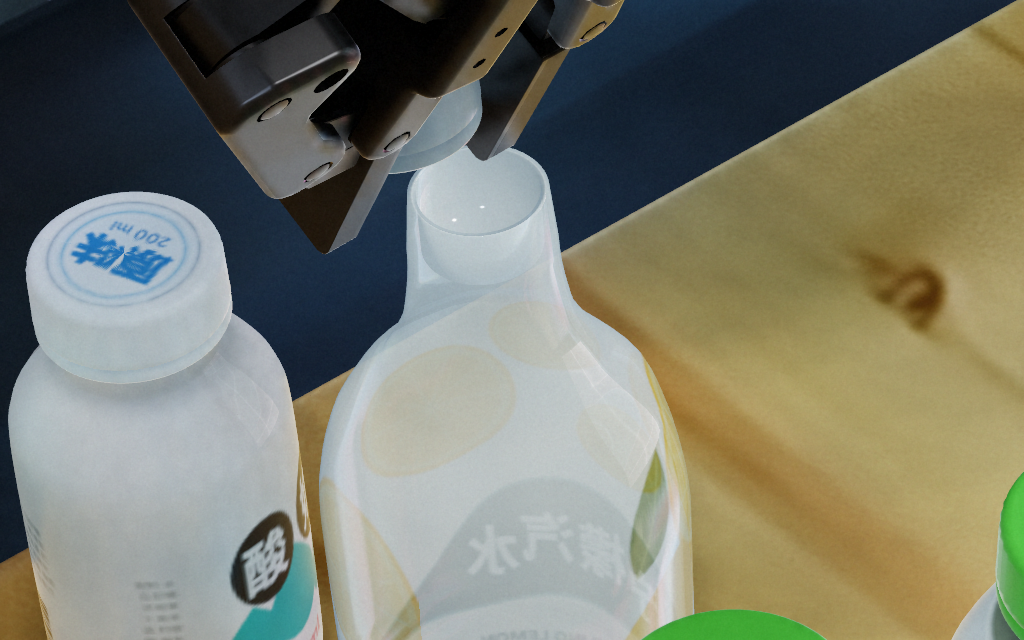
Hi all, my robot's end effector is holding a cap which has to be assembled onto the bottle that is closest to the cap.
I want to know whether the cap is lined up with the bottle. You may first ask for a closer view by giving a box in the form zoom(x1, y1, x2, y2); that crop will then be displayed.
zoom(190, 0, 640, 450)
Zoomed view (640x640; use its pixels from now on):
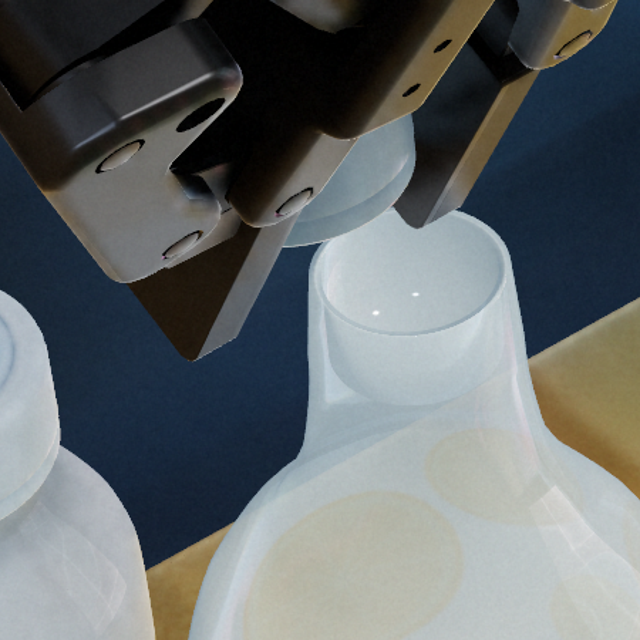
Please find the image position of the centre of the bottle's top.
[409, 271]
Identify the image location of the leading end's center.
[290, 168]
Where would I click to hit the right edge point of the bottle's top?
[512, 262]
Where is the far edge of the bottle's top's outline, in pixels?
[402, 204]
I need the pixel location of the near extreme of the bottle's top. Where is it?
[416, 340]
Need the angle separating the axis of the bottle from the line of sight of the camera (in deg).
49°
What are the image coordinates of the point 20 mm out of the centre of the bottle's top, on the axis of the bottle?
[399, 145]
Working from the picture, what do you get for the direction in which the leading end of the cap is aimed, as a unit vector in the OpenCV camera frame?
[0.09, 0.75, 0.66]
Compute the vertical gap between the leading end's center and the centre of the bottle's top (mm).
17 mm
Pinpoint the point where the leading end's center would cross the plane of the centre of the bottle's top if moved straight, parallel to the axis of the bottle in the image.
[301, 275]
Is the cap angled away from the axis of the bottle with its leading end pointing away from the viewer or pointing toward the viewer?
Toward
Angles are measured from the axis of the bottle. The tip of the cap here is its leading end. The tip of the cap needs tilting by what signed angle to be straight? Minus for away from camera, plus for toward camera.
-2°
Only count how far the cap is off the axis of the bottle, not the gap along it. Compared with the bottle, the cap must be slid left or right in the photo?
Right
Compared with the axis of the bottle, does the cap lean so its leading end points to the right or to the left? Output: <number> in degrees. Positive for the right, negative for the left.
1
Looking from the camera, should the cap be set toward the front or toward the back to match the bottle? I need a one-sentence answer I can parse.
It should be set toward the front.
